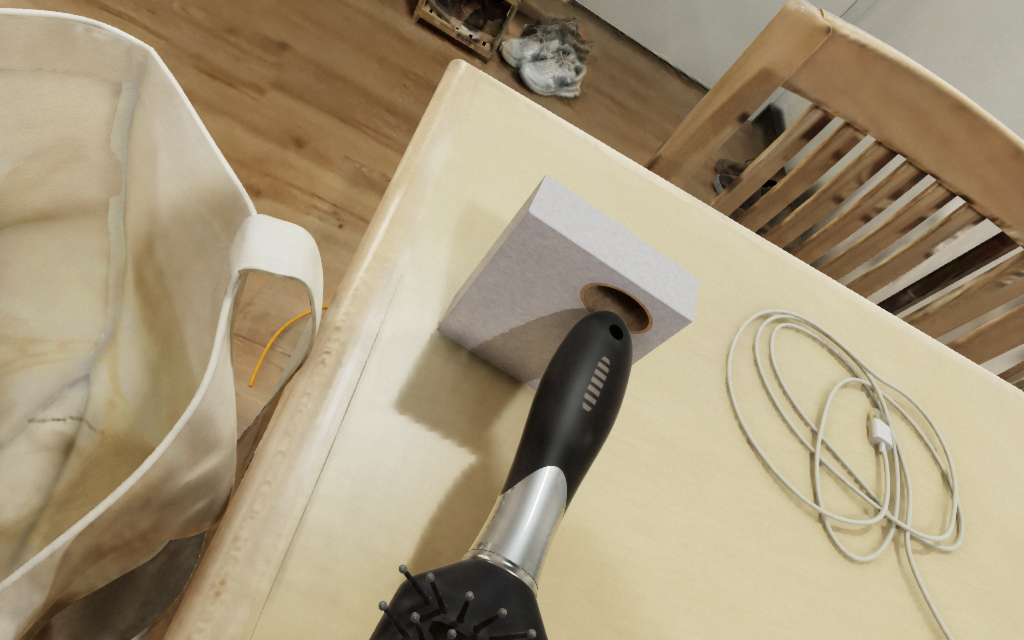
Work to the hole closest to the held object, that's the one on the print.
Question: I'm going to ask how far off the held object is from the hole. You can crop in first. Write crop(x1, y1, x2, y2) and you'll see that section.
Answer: crop(440, 200, 810, 570)
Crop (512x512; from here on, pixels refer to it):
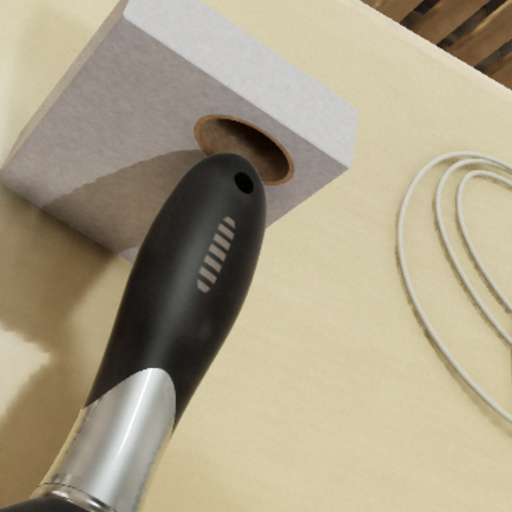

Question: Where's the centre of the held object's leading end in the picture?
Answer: (242, 161)

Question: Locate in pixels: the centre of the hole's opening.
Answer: (244, 150)

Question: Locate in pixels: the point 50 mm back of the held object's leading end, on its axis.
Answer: (185, 294)

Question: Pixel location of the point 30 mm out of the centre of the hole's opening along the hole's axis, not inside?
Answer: (223, 229)

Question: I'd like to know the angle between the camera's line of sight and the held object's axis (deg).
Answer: 44°

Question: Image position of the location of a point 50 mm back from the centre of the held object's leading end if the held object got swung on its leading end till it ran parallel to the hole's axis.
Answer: (205, 303)

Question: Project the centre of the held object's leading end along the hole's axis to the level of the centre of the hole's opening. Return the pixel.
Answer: (244, 152)

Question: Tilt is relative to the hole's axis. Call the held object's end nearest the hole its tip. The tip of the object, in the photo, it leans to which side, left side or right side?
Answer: right

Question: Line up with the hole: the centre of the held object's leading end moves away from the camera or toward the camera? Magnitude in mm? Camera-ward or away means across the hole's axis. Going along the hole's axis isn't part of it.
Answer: 0 mm

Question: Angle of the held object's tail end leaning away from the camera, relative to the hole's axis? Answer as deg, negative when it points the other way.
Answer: -1

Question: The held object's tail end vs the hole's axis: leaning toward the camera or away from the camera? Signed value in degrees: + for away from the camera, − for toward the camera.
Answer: -1

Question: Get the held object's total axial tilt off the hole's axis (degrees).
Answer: 6°
